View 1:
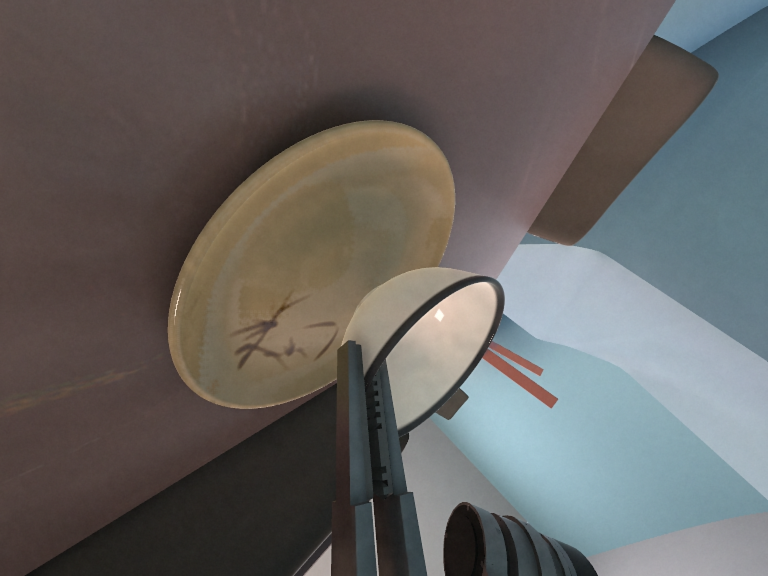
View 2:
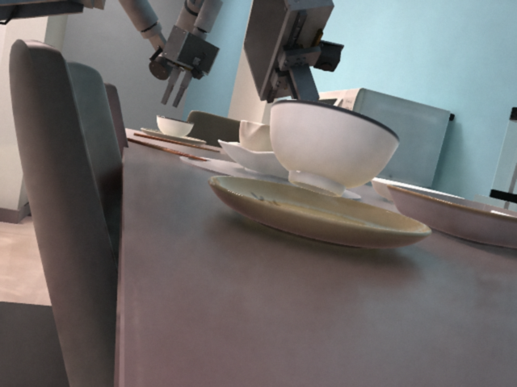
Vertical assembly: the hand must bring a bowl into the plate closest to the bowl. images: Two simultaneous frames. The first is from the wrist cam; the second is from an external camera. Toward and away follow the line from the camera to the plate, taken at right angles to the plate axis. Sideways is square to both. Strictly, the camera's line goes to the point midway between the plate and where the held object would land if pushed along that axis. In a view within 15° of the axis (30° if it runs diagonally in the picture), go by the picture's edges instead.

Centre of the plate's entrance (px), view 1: [358, 294]
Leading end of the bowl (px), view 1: [380, 311]
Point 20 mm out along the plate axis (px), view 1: [378, 312]
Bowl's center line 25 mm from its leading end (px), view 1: [402, 332]
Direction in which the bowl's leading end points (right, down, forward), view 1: [-0.60, -0.48, 0.64]
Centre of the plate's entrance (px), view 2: [317, 200]
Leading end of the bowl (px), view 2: [314, 188]
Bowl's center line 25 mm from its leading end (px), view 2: [322, 161]
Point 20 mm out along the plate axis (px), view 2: [322, 179]
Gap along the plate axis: 11.4 mm
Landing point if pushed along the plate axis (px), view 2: [311, 201]
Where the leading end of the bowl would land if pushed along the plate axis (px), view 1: [369, 302]
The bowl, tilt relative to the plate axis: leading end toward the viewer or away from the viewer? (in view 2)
Toward
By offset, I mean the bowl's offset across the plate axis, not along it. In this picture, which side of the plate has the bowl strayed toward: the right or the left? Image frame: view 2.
It has strayed toward the left.
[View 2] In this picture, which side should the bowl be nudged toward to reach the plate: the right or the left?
It should be nudged toward the right.
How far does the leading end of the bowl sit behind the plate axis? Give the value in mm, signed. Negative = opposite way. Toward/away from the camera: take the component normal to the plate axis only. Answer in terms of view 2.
-18.0
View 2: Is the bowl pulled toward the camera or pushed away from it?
pulled
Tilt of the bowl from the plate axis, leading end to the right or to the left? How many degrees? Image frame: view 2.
3.8 degrees left
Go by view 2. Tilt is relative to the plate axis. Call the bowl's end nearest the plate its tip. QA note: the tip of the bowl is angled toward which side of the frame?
Left
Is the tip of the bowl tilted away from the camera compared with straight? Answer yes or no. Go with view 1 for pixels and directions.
yes
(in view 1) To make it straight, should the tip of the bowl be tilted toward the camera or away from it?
The tip should be tilted 11.7° toward the camera.
